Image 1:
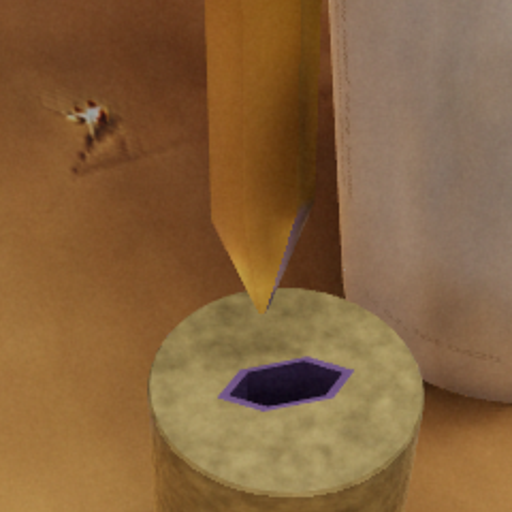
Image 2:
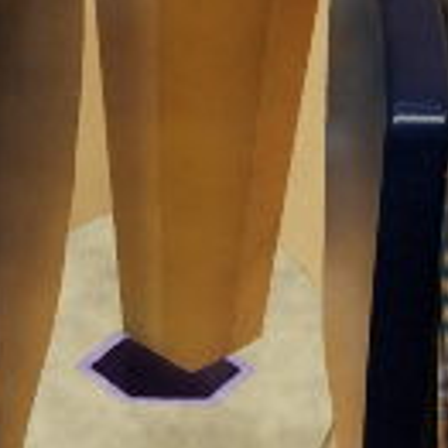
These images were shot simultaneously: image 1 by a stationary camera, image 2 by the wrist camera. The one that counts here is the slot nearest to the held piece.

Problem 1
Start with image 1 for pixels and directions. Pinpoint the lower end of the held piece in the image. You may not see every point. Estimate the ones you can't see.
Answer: (262, 313)

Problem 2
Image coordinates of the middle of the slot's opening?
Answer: (286, 383)

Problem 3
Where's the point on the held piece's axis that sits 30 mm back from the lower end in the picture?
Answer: (263, 98)

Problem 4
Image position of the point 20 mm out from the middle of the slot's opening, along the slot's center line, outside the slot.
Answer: (293, 268)

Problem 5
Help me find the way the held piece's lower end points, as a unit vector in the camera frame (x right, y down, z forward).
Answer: [-0.01, 0.71, 0.71]

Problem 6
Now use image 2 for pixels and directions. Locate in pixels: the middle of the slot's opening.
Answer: (165, 368)

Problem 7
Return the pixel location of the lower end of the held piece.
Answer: (191, 370)

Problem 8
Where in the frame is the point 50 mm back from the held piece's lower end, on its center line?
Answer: (196, 235)

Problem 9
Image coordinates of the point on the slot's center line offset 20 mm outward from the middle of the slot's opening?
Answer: (166, 303)

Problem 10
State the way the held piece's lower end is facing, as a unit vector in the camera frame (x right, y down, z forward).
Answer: [-0.01, 0.18, 0.98]

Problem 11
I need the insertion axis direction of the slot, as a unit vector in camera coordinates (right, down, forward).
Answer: [-0.02, 0.28, 0.96]

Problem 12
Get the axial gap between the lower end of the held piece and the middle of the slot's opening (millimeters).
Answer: 10 mm

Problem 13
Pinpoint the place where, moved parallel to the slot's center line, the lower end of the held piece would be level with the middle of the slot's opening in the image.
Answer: (189, 400)

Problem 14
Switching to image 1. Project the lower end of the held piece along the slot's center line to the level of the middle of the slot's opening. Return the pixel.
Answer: (260, 368)

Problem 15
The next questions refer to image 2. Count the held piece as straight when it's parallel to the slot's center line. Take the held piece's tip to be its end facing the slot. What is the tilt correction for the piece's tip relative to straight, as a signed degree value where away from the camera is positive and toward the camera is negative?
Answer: -6°

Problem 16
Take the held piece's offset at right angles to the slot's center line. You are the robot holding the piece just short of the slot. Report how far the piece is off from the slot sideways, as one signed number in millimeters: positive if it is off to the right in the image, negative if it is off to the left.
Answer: +2 mm

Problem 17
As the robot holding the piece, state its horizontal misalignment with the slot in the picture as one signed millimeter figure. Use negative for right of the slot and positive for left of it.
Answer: -2 mm

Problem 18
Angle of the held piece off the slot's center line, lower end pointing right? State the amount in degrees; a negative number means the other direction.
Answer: 0

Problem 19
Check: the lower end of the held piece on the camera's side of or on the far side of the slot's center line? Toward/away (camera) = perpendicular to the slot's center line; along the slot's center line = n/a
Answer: Camera's side

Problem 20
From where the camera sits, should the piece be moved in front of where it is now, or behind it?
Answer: behind
